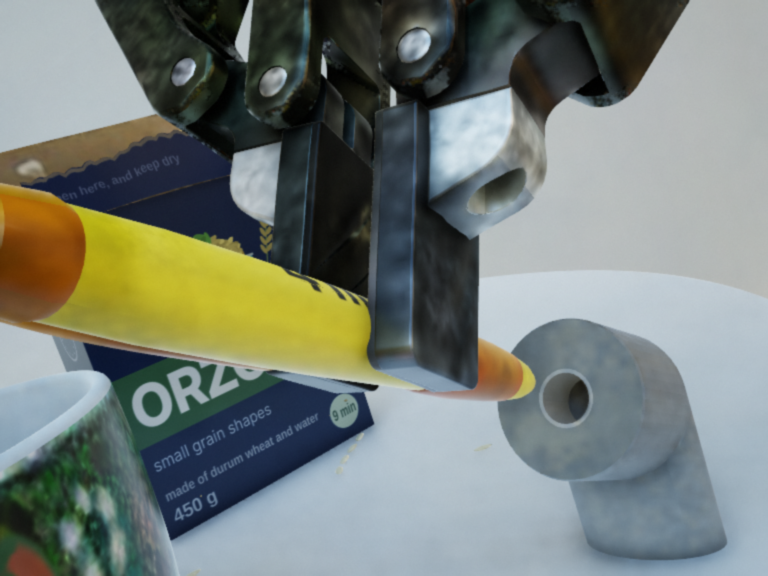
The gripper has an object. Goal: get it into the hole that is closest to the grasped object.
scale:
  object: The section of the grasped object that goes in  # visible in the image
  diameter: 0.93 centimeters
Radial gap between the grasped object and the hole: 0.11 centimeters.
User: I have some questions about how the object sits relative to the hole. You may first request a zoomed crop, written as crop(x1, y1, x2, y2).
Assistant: crop(420, 260, 630, 470)
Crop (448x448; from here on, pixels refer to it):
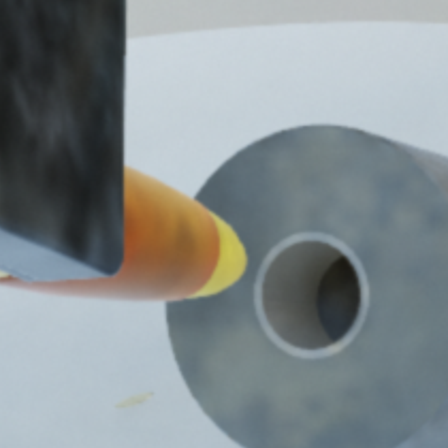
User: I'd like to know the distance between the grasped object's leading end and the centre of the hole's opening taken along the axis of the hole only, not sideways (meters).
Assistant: 0.018
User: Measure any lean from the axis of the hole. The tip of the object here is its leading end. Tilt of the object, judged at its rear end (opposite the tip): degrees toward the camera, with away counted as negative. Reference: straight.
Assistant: 11°
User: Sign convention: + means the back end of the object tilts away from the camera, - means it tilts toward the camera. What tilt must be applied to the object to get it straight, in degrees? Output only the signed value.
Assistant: +11
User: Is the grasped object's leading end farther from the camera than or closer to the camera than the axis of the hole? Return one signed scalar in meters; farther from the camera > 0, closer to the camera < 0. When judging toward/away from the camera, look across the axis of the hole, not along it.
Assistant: 0.001
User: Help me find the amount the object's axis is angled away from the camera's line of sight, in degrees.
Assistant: 19
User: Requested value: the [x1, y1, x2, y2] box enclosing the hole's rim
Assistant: [261, 240, 360, 349]
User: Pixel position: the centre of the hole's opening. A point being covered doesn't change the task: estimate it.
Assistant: [310, 294]
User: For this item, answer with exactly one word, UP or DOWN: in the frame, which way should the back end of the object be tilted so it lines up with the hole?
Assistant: DOWN
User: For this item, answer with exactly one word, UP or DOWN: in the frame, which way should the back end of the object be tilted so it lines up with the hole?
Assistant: DOWN
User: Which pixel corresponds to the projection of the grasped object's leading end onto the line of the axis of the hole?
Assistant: [225, 283]
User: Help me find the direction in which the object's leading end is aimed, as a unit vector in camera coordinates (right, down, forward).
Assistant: [0.48, 0.18, 0.86]
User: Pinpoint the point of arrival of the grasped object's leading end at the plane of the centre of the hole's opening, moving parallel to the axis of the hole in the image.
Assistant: [307, 273]
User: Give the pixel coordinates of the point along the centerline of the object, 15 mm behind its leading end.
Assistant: [169, 246]
